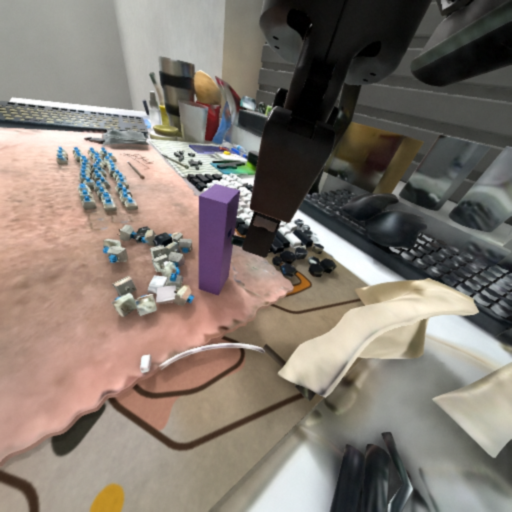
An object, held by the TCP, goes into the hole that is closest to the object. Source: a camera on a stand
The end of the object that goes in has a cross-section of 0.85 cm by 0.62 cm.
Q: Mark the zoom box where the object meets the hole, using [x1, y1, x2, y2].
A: [190, 180, 290, 280]
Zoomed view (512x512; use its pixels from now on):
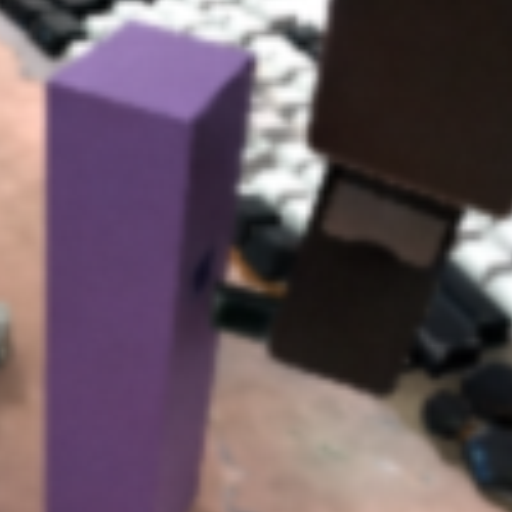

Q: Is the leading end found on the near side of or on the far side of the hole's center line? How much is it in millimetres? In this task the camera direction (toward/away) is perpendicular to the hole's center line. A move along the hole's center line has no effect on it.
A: Unclear from this view: somewhere between 10.0 mm to the near side and 6.0 mm to the far side. A closer look or another angle would help.

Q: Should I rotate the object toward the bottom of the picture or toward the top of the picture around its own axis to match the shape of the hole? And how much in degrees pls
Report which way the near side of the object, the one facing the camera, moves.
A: Can't tell exactly from this view: probably between 13° up and 35° down. I'd look again from closer, or from another side.

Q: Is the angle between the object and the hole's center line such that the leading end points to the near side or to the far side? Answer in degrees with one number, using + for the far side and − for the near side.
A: -3

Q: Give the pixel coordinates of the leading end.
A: [209, 299]

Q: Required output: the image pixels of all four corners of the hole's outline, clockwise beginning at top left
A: [215, 240], [210, 278], [190, 306], [195, 268]

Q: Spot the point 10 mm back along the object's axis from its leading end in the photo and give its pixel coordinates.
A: [264, 317]

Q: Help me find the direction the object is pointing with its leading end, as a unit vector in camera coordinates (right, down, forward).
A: [-0.95, -0.31, 0.03]

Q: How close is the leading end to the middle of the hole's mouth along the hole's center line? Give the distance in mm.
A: 1.6 mm

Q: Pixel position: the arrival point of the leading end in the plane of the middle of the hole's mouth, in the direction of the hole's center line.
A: [200, 296]

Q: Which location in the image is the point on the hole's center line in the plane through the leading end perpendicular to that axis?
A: [211, 276]

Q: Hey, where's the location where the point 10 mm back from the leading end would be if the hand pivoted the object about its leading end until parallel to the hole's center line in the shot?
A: [265, 315]

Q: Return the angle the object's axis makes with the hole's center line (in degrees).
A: 3°
